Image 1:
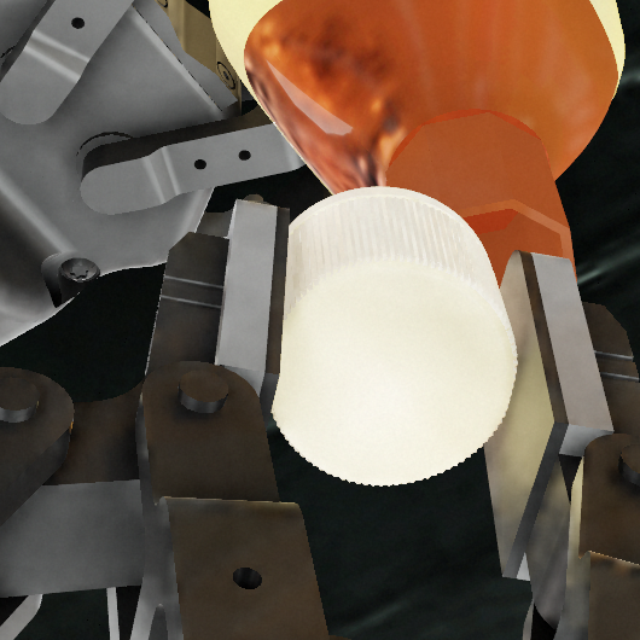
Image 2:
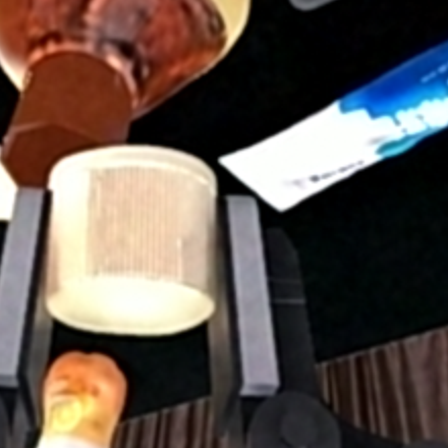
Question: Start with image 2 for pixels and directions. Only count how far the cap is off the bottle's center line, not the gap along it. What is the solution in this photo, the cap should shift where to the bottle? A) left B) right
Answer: A

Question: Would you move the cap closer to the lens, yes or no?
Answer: No

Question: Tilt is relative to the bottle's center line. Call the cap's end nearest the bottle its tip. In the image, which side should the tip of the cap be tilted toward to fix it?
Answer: Right

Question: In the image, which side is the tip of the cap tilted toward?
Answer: Left

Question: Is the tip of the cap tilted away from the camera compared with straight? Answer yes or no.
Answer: no
